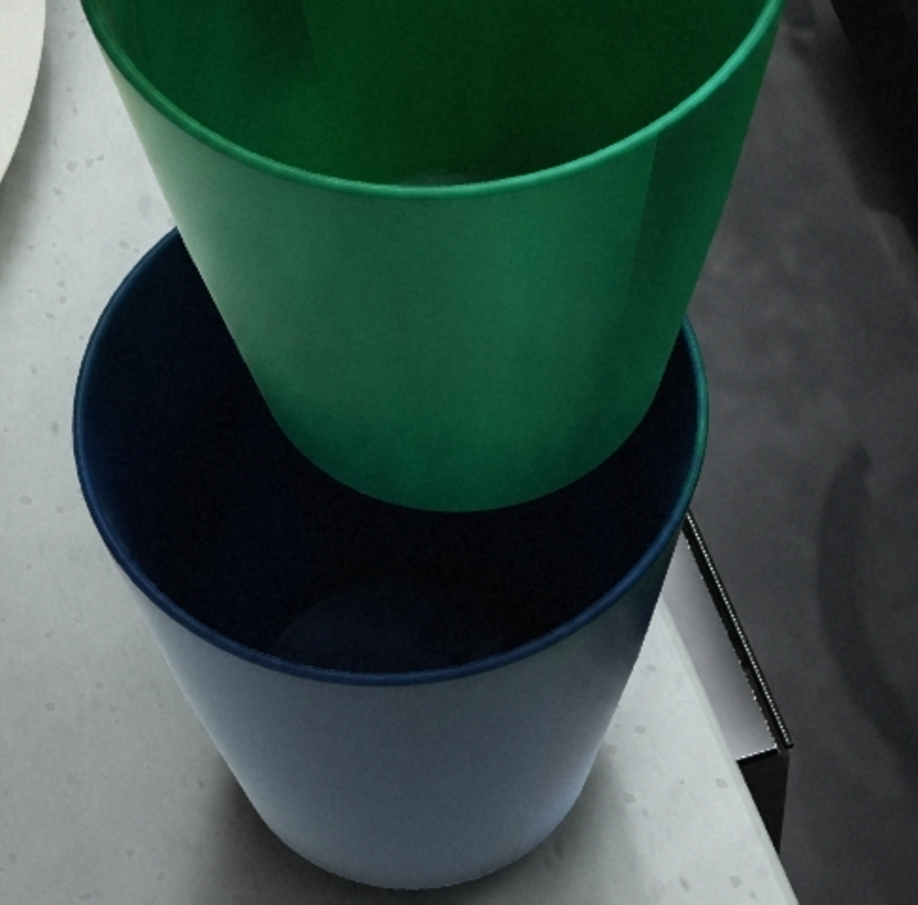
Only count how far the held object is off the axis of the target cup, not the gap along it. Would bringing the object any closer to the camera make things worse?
No
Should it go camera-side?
Yes.
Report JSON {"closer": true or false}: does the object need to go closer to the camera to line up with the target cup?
{"closer": true}
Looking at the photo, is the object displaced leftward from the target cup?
No
